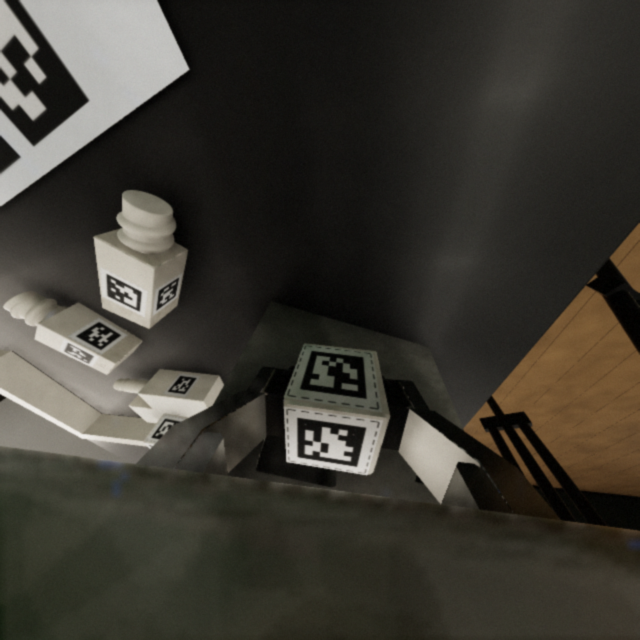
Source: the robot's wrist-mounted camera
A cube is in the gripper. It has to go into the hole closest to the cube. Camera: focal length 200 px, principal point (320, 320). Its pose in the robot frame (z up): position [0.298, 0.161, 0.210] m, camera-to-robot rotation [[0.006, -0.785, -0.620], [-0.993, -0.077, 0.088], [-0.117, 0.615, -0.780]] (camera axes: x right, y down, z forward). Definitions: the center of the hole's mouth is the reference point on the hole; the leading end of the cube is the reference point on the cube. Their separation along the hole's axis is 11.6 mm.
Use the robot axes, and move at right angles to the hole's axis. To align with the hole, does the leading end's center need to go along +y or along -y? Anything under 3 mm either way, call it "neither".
+y
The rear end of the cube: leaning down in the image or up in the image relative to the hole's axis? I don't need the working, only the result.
Up
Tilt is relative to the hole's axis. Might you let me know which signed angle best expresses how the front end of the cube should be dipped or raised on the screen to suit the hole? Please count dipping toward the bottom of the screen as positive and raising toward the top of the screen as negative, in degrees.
-13°
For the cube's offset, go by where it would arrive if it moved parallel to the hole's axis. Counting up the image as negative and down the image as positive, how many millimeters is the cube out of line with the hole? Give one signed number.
+1.1 mm
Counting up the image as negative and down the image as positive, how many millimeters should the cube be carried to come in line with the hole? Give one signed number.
-1.1 mm
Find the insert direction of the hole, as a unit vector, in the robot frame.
[-0.97, 0.26, 0.00]
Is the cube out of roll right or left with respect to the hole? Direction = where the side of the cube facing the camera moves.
Left
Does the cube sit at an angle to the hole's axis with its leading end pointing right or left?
Right
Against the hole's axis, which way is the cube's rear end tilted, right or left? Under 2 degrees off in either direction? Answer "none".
Left
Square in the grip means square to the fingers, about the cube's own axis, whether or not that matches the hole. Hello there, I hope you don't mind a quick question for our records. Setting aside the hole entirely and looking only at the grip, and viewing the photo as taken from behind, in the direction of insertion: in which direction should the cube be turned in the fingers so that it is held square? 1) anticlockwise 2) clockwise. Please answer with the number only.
1
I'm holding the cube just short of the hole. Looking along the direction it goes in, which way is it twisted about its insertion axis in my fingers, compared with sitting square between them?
Clockwise
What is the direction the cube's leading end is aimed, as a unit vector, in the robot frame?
[-0.98, 0.02, 0.20]
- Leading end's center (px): (331, 428)
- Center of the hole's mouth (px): (303, 434)
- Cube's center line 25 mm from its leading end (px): (336, 381)
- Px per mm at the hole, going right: 2.3
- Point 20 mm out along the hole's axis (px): (314, 413)
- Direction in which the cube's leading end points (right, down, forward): [-0.05, 0.89, 0.45]
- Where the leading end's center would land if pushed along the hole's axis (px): (323, 439)
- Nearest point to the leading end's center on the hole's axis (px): (309, 423)
